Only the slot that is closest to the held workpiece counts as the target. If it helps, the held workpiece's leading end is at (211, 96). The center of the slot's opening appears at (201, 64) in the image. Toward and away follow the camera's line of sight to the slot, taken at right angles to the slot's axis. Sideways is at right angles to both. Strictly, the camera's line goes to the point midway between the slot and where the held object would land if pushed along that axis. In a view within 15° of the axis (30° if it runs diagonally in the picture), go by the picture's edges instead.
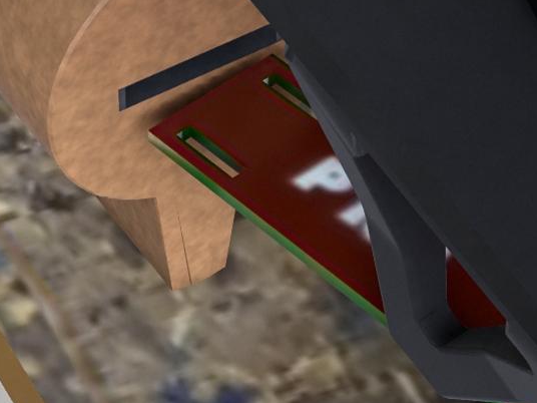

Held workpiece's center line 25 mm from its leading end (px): (311, 171)
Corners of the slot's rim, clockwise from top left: (125, 87), (276, 21), (276, 41), (125, 108)
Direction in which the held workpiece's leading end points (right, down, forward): [-0.62, -0.52, 0.59]
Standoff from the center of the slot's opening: 5.4 mm
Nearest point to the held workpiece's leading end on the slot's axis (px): (218, 82)
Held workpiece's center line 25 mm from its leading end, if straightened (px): (292, 186)
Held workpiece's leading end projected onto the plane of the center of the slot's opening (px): (194, 78)

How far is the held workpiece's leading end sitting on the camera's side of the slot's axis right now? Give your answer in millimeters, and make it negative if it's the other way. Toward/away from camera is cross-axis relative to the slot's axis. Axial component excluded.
-1.5

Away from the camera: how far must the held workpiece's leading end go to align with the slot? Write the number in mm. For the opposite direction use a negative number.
-1.5

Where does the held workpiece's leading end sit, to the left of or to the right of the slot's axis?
Left

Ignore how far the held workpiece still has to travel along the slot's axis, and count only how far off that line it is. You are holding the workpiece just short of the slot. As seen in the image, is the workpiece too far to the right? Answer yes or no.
No

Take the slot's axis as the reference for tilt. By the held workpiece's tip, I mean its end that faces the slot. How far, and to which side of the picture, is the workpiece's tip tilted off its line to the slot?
9° to the left

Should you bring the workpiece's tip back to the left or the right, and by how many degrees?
The right, 9°

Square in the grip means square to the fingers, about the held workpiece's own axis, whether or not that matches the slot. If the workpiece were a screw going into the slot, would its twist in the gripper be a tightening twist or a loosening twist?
It would be a tightening twist of 2 degrees.

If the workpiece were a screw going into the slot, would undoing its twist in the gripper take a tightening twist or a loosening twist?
It would take a loosening twist of 2 degrees.
